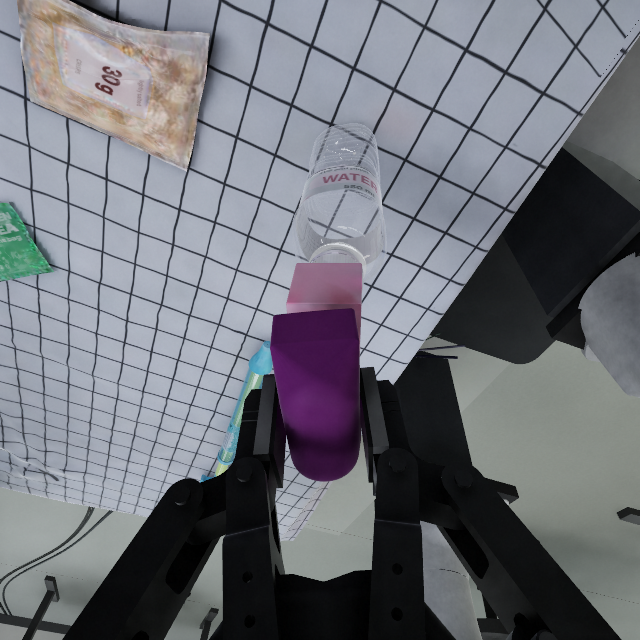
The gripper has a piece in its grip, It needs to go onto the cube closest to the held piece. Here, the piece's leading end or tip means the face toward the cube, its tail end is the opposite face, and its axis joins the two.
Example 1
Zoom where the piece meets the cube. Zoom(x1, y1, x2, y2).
zoom(200, 220, 450, 470)
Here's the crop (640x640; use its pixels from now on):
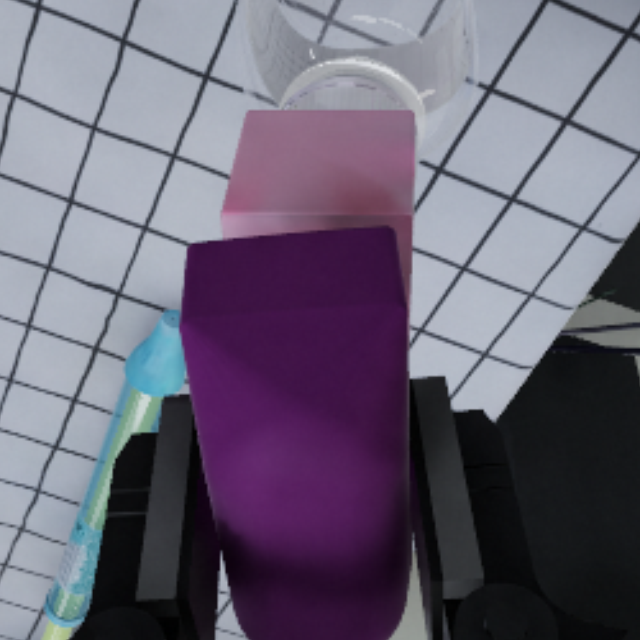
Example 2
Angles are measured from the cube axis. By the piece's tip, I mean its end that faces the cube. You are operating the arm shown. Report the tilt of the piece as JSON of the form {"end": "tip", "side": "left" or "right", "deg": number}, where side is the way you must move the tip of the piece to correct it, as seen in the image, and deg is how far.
{"end": "tip", "side": "right", "deg": 6}
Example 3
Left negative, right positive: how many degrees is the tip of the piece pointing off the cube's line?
-6°
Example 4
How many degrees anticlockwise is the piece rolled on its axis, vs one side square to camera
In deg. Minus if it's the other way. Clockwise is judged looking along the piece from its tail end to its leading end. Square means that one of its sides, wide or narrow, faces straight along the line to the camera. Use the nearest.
+3
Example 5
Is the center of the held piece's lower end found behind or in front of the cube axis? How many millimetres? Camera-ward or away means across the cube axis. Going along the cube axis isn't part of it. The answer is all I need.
0 mm
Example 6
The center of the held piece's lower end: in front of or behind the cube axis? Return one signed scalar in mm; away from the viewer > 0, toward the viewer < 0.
0
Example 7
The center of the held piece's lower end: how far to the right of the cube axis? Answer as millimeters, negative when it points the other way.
-1
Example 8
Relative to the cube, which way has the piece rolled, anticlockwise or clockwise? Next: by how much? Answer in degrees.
2° anticlockwise
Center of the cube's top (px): (318, 292)
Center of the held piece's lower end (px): (306, 376)
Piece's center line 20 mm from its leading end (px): (308, 473)
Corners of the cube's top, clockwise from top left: (215, 213), (414, 215), (410, 363), (234, 359)
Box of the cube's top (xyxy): [215, 213, 414, 363]
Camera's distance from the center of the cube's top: 18.7 cm
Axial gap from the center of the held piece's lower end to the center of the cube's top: 21 mm
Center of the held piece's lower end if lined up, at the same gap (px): (309, 375)
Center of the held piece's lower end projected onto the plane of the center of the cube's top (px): (314, 293)
